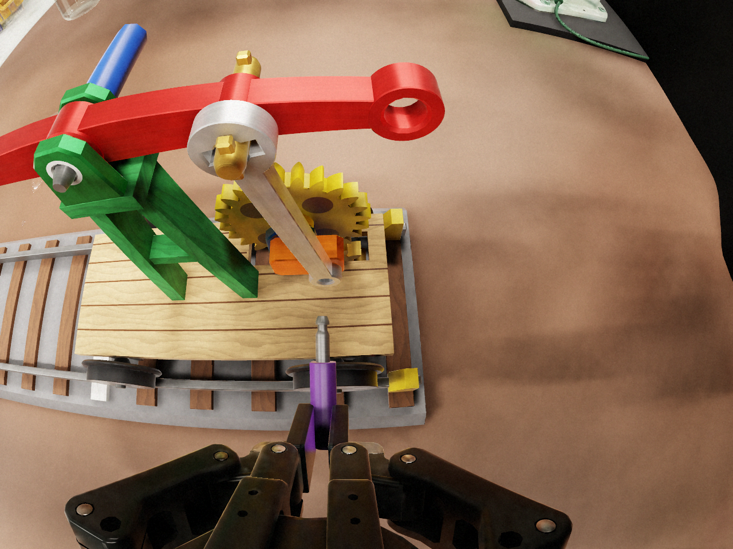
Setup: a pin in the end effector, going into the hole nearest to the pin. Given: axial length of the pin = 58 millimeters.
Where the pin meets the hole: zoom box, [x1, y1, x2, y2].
[260, 240, 410, 390]
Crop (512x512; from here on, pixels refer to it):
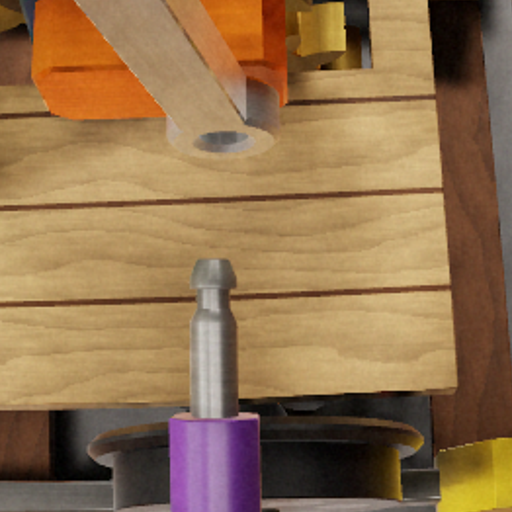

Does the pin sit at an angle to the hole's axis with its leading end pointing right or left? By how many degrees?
Right, 1°

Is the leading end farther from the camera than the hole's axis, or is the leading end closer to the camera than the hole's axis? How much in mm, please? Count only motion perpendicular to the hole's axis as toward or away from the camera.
Closer, 3.6 mm

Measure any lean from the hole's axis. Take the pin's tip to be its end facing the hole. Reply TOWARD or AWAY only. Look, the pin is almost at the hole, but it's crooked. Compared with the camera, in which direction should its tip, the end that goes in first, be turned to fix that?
AWAY

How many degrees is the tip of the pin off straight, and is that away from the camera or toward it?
13°, toward the camera
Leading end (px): (213, 258)
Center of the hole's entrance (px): (223, 141)
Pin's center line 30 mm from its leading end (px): (216, 496)
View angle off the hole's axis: 71°
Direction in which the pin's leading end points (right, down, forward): [-0.01, -0.99, 0.13]
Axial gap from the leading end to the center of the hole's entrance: 16.8 mm
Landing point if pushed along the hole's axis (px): (210, 132)
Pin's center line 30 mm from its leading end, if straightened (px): (220, 499)
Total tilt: 13°
